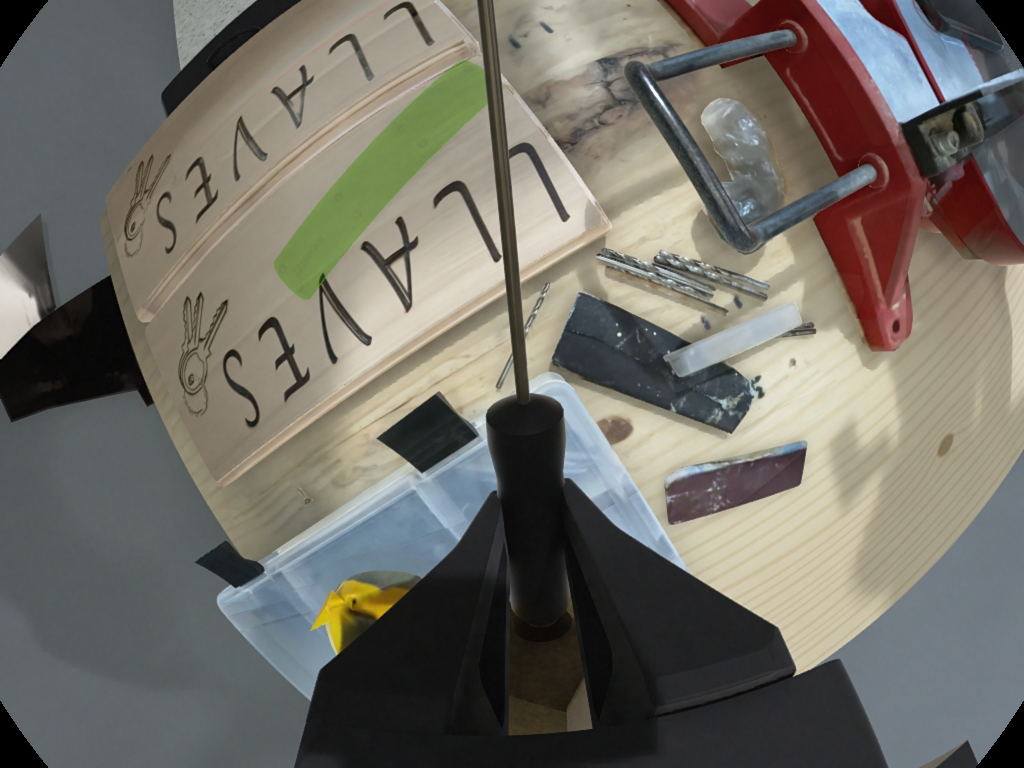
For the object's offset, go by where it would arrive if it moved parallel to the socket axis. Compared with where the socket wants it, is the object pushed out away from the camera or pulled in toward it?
Pushed out

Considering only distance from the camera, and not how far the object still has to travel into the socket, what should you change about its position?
Move it closer to the camera

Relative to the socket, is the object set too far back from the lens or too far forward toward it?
Too far back from the lens, 2 mm.

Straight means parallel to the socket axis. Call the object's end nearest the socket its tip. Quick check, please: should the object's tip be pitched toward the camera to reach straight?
Yes
